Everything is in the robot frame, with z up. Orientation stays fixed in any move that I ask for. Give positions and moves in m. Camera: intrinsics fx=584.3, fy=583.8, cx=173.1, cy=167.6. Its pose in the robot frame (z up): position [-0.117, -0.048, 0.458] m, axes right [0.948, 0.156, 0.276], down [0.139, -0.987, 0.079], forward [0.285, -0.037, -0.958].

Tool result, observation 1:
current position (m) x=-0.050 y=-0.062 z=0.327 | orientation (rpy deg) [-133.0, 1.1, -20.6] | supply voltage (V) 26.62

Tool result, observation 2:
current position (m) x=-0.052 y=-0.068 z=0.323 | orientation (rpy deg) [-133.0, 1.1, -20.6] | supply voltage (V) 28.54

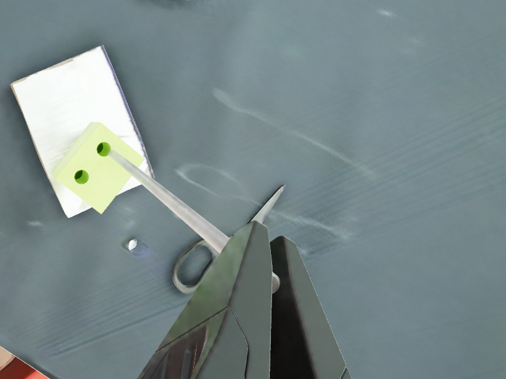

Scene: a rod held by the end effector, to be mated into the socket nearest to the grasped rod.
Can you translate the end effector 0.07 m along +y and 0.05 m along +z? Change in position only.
x=0.000 y=0.070 z=0.050
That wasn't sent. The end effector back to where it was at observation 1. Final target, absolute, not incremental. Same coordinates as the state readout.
x=-0.050 y=-0.062 z=0.327
